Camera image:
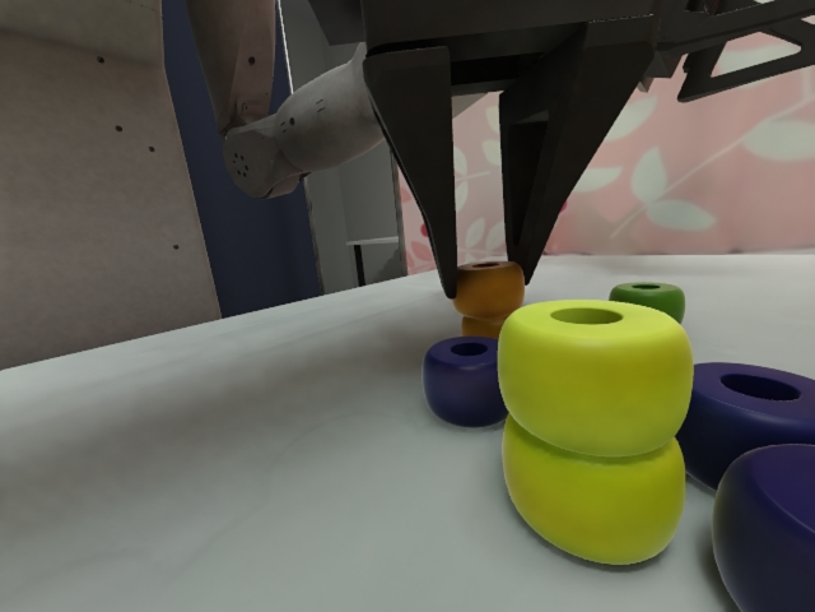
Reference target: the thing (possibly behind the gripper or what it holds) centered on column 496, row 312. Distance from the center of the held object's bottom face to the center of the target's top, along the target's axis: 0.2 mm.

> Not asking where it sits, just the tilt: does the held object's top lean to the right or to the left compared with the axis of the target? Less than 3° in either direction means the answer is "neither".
neither
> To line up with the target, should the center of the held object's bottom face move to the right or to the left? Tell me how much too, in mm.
3.2 mm right
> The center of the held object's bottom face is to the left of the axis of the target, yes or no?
yes
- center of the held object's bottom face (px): (487, 310)
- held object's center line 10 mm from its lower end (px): (486, 286)
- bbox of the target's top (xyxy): [464, 304, 529, 321]
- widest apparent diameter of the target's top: 65 px
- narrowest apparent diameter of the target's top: 17 px
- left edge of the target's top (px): (463, 313)
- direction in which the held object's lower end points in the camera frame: [0.11, 0.97, 0.24]
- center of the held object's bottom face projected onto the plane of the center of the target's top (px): (487, 310)
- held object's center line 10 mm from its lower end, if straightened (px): (486, 286)
